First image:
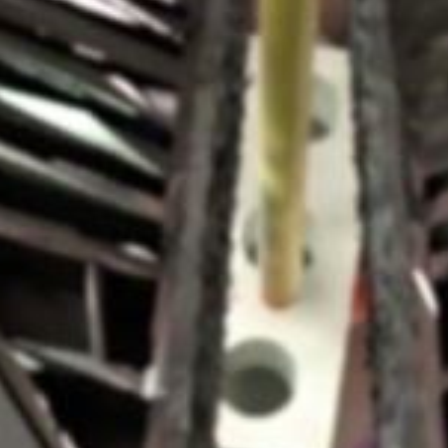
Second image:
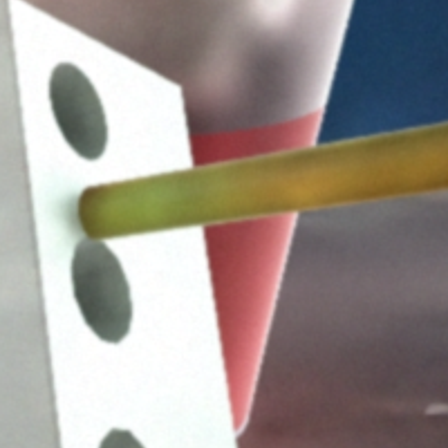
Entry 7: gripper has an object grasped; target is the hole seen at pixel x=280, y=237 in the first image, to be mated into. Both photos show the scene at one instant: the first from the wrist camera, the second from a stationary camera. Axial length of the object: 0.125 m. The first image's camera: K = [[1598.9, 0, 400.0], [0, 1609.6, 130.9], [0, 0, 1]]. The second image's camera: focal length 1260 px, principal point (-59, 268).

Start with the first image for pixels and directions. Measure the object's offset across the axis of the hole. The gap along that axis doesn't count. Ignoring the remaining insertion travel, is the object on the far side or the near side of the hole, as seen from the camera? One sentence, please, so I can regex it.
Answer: It is on the near side.
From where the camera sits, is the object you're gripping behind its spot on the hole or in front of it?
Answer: In front
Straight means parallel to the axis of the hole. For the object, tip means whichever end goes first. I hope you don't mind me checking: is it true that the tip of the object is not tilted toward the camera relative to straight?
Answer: No
